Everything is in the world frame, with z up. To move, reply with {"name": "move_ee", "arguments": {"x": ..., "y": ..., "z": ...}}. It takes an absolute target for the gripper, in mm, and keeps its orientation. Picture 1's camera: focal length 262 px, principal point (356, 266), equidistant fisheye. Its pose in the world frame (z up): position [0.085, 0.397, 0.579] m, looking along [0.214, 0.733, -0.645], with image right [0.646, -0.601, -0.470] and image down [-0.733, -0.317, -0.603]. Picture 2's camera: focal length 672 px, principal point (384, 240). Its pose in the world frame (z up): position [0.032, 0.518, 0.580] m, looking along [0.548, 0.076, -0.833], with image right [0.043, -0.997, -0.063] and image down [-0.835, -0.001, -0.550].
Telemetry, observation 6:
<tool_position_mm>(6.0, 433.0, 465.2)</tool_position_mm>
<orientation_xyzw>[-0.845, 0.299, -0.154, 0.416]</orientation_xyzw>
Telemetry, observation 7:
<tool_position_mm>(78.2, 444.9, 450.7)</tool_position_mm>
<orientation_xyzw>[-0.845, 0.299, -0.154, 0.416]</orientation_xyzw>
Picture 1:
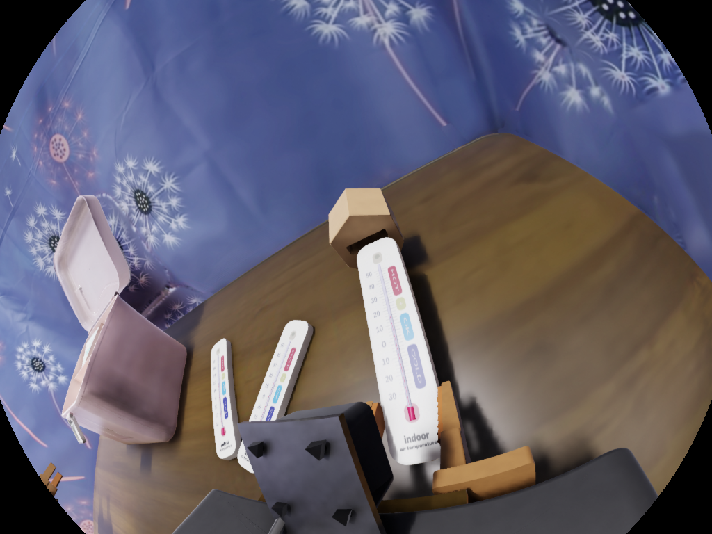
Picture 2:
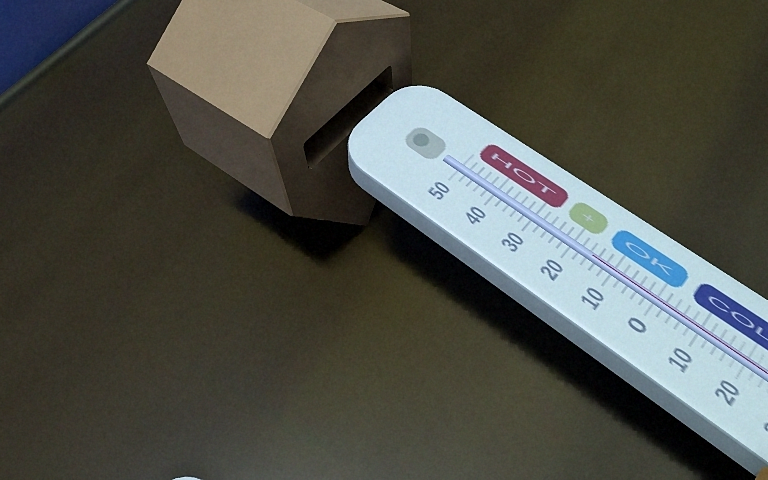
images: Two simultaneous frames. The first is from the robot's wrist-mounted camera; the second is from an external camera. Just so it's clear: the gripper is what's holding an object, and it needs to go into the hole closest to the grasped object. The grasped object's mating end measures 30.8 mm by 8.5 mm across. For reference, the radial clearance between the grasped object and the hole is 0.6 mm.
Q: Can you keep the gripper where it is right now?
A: {"name": "move_ee", "arguments": {"x": 78.2, "y": 444.9, "z": 450.7}}

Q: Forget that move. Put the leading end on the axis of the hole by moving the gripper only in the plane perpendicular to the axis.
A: {"name": "move_ee", "arguments": {"x": 74.5, "y": 447.6, "z": 453.7}}
